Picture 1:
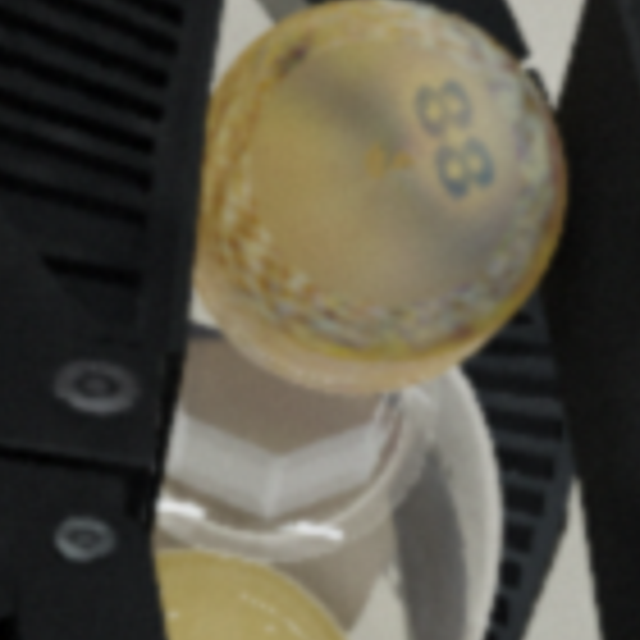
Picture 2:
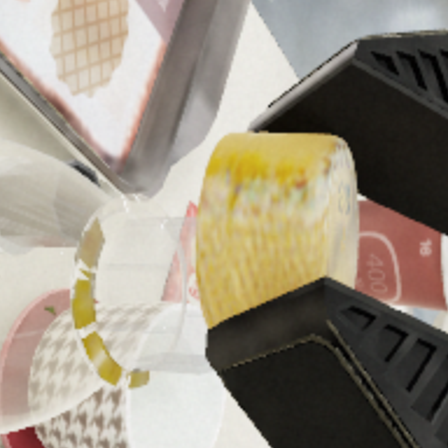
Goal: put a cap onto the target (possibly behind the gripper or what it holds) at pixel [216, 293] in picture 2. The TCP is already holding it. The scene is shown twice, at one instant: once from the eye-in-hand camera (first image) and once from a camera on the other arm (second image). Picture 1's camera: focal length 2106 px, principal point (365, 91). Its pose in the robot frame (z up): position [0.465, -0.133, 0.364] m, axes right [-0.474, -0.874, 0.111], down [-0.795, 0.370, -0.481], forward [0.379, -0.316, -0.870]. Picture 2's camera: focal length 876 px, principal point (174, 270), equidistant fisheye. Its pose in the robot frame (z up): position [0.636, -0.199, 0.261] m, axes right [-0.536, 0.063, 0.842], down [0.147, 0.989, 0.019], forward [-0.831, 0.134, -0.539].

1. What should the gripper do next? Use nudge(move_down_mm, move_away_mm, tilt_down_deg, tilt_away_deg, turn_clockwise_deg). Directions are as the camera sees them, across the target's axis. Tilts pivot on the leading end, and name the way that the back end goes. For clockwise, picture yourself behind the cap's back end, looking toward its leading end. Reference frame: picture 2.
nudge(8.2, 6.1, -2, -12, 0)
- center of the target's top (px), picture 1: (281, 331)
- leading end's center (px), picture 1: (354, 217)
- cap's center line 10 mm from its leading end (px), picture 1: (372, 190)
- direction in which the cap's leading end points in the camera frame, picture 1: [-0.15, 0.28, 0.95]
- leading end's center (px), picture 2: (229, 238)
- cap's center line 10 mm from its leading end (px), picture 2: (297, 241)
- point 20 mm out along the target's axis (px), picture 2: (337, 298)
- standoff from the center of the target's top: 6 mm
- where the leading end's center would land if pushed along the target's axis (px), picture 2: (196, 238)
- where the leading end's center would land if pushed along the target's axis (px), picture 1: (347, 244)
